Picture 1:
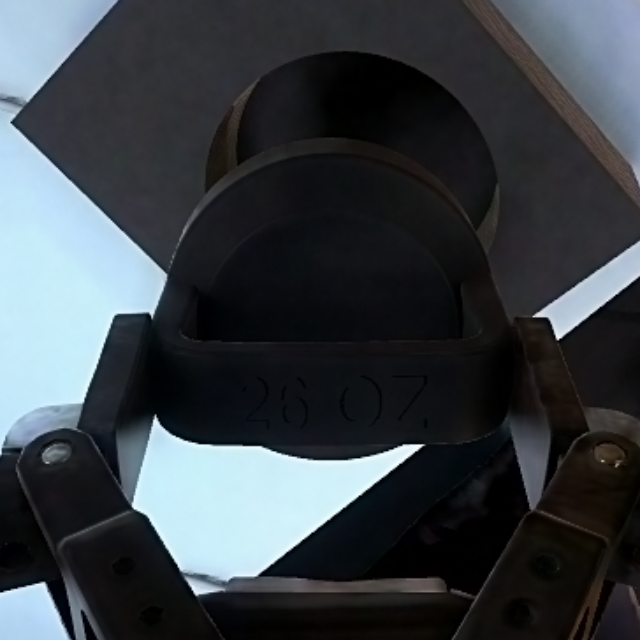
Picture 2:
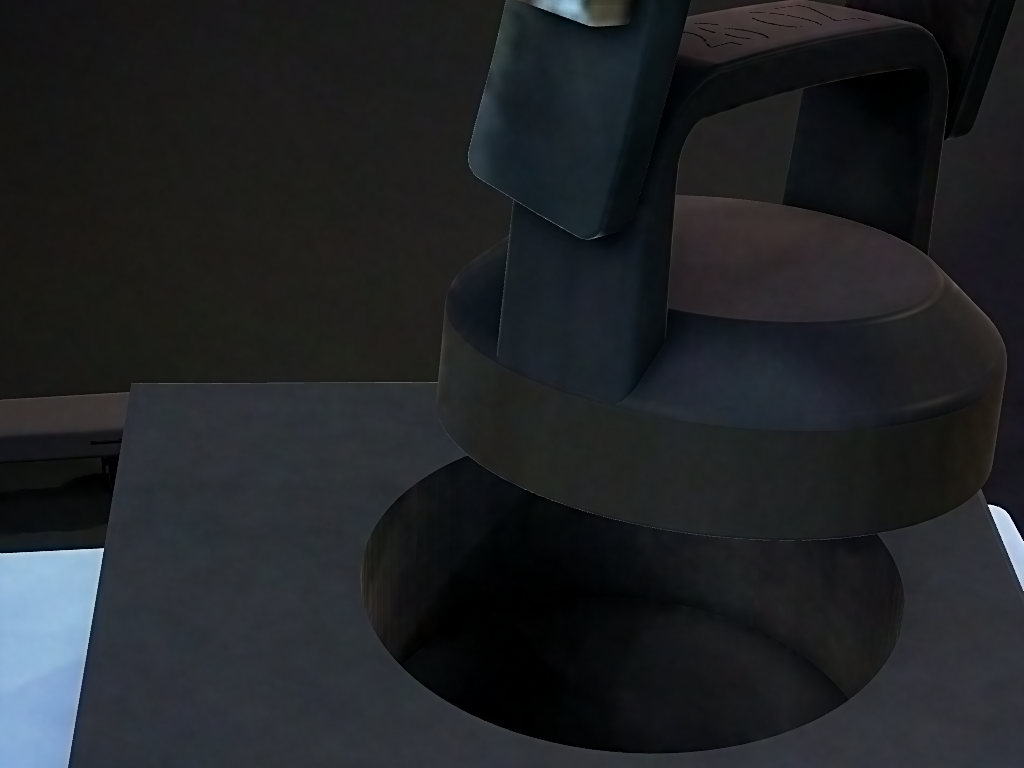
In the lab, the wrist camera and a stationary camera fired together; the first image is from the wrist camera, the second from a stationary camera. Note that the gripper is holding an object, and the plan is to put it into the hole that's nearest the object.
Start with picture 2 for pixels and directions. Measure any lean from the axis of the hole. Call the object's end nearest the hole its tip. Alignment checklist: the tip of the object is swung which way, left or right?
left
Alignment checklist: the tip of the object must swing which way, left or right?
right
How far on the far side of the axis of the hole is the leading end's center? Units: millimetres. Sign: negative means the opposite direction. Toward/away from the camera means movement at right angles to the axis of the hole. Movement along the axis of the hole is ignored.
-6.7
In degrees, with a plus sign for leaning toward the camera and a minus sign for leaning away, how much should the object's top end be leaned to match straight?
+11°
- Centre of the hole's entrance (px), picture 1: (348, 201)
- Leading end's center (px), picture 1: (329, 292)
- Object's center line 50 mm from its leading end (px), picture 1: (331, 387)
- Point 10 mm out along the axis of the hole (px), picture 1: (343, 215)
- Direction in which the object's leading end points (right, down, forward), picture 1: [-0.02, -0.35, 0.94]
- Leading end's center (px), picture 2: (712, 425)
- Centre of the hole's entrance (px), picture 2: (631, 575)
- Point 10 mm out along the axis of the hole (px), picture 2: (635, 519)
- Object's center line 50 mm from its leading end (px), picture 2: (753, 67)
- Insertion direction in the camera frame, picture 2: [-0.03, 0.85, 0.52]
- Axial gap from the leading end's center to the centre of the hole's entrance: 31.3 mm
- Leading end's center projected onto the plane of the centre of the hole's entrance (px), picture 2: (695, 608)
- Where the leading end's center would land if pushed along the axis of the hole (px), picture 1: (348, 242)
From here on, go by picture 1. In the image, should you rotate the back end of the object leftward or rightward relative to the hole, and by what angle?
Leftward, 8°
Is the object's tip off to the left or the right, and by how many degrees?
The left, 8°
